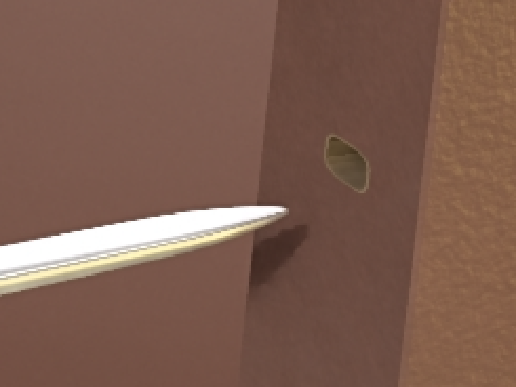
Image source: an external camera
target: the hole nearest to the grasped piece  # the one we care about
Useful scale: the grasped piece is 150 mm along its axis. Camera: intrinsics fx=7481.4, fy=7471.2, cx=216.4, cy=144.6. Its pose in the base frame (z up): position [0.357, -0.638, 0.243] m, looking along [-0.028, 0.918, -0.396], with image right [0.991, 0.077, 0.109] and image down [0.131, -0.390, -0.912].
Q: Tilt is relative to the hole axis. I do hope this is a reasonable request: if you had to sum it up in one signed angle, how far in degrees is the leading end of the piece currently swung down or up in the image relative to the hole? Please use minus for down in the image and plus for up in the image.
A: +3.6°
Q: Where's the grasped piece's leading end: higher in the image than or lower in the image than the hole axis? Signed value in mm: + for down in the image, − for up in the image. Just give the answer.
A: 3.2
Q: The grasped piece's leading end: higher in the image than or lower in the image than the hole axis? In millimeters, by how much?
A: Lower, 3.2 mm
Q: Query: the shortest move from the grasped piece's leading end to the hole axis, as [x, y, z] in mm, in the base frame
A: [-0.8, 1.1, 2.9]
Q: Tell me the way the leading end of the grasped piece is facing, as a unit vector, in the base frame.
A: [0.75, 0.66, 0.00]
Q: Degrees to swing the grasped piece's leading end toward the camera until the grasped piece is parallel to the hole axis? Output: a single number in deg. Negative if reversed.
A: 6.7
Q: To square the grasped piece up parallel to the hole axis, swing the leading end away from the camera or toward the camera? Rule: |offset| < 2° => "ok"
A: Toward
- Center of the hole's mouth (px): [346, 163]
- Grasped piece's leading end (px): [285, 210]
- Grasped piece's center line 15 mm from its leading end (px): [141, 240]
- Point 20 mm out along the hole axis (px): [139, 190]
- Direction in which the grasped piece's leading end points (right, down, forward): [0.79, -0.16, 0.59]
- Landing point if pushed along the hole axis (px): [351, 201]
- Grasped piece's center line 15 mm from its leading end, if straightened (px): [128, 230]
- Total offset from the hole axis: 3.2 mm
